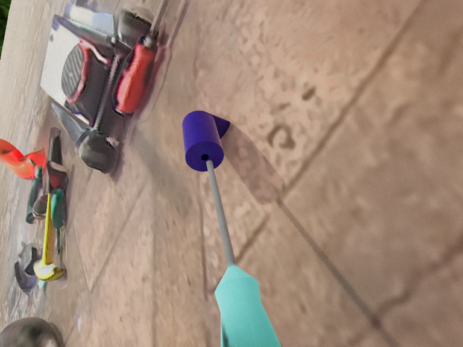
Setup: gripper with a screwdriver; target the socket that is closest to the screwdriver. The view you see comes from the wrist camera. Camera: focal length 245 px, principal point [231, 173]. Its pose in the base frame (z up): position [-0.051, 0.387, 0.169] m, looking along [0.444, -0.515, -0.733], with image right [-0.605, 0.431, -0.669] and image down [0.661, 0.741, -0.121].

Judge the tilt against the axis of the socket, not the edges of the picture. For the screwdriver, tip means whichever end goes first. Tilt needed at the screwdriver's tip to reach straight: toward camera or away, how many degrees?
Toward, 3°
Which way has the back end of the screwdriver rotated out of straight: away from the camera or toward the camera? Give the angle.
Toward the camera, 3°
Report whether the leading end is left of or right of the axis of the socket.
right
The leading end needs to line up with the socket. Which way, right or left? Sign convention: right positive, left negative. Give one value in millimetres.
-2.7
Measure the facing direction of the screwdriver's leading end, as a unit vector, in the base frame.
[0.04, -0.94, -0.34]
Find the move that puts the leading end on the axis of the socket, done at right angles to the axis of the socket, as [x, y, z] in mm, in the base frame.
[1.8, -0.6, 1.9]
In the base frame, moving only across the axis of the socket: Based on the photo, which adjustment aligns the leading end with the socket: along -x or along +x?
+x
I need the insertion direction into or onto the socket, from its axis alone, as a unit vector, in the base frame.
[0.00, -0.95, -0.32]
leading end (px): [209, 162]
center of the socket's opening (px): [205, 157]
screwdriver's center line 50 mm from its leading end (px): [218, 206]
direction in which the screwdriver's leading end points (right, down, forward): [-0.20, -0.63, 0.75]
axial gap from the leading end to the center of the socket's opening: 8.1 mm
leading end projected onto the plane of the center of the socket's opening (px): [208, 156]
